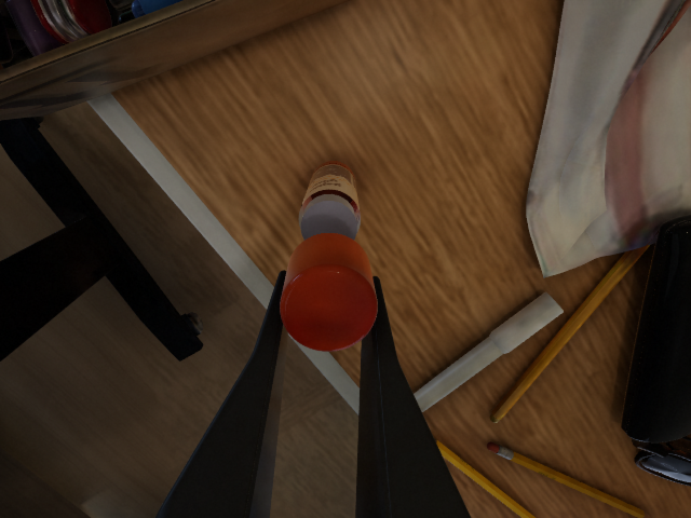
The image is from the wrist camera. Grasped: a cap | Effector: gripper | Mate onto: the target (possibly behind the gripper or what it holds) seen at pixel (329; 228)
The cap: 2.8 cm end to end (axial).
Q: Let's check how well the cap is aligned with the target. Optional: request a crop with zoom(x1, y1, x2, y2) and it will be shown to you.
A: zoom(240, 180, 400, 340)
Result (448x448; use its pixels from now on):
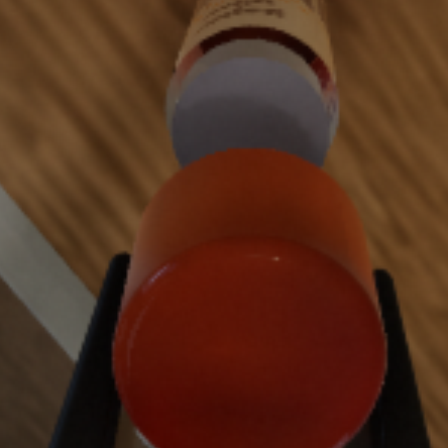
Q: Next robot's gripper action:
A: Shift the cap 5.0 mm toward the camera. Then guide it straight on.
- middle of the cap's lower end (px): (250, 257)
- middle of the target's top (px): (251, 134)
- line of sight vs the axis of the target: 17°
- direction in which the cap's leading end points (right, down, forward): [-0.05, -0.37, 0.93]
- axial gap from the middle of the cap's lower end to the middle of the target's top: 31.6 mm
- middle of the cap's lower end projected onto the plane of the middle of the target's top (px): (252, 168)
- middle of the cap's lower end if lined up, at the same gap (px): (249, 217)
